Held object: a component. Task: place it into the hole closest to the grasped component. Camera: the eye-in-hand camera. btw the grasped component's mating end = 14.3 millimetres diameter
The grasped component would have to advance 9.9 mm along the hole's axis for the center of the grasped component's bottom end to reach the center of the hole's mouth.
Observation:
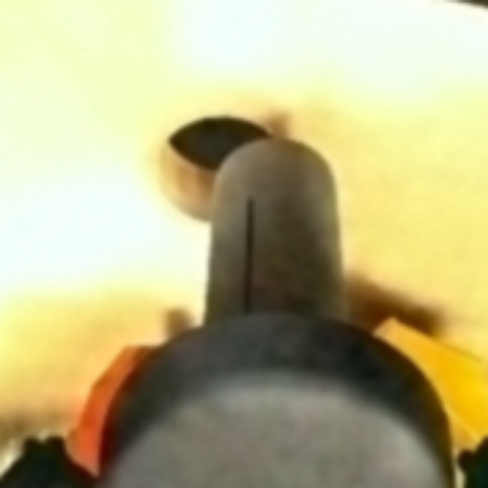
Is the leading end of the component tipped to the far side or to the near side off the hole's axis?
Far side

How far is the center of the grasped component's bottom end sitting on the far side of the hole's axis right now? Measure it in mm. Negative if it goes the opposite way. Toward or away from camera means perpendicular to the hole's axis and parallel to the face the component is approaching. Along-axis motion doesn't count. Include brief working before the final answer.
Leading end at (275, 188), hole at (223, 172)
Gap along the axis ≈ 9.9 mm
Pushed straight in, it lands at (275, 140)
Its miss has a component of 33.5 px to the near side
Scale that way ≈ 6.84 px/mm
Offset = 33.5 / 6.84 = 4.9 mm
Answer: -4.9

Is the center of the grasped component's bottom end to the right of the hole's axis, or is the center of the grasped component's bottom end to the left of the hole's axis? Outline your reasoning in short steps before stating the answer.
Leading end at (275, 188), hole at (223, 172)
Gap along the axis ≈ 9.9 mm
Pushed straight in, it lands at (275, 140)
Its miss has a component of 51.3 px right
Scale that way ≈ 8.31 px/mm
Offset = 51.3 / 8.31 = 6.2 mm
Answer: Right

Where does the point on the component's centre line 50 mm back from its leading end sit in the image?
(276, 485)

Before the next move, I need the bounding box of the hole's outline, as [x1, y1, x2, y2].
[156, 116, 289, 225]

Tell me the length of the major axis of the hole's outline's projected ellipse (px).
134 px

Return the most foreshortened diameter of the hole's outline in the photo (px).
108 px

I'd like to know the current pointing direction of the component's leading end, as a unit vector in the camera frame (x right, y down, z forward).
[-0.01, -0.57, 0.82]
